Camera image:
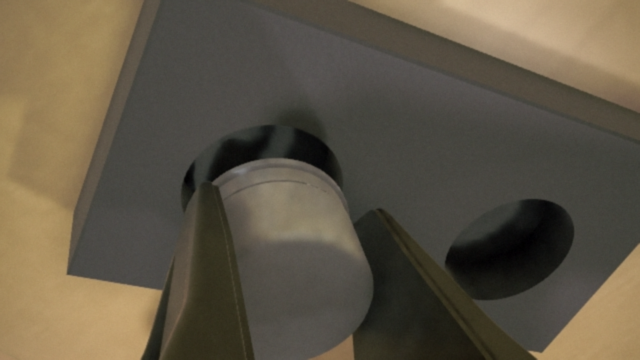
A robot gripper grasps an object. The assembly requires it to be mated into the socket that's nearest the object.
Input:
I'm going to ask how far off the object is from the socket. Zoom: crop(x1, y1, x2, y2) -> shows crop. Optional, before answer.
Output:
crop(100, 30, 430, 360)
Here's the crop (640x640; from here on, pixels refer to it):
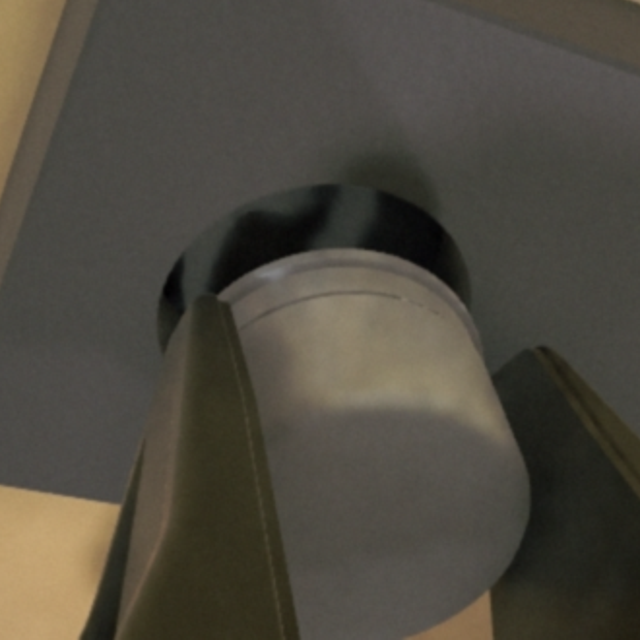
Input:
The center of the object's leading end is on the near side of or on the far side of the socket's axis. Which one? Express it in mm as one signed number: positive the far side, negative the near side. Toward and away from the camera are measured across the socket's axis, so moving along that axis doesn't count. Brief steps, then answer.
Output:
Leading end at (329, 379), socket at (317, 317)
Gap along the axis ≈ 6.1 mm
Pushed straight in, it lands at (321, 342)
Its miss has a component of 24.7 px to the far side
Scale that way ≈ 7.27 px/mm
Offset = 24.7 / 7.27 = 3.4 mm
So: 3.4
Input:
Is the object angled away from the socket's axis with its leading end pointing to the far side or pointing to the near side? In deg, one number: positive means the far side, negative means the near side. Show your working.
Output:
If it were straight, the object would be seen about 42° from end-on
It's seen about 38° from end-on
Its rear end leans 42 - 38 = 4° to the near side, so its leading end points to the far side
So: 4
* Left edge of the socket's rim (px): (161, 353)
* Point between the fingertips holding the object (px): (355, 339)
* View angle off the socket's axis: 39°
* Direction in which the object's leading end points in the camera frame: [-0.19, -0.54, 0.82]
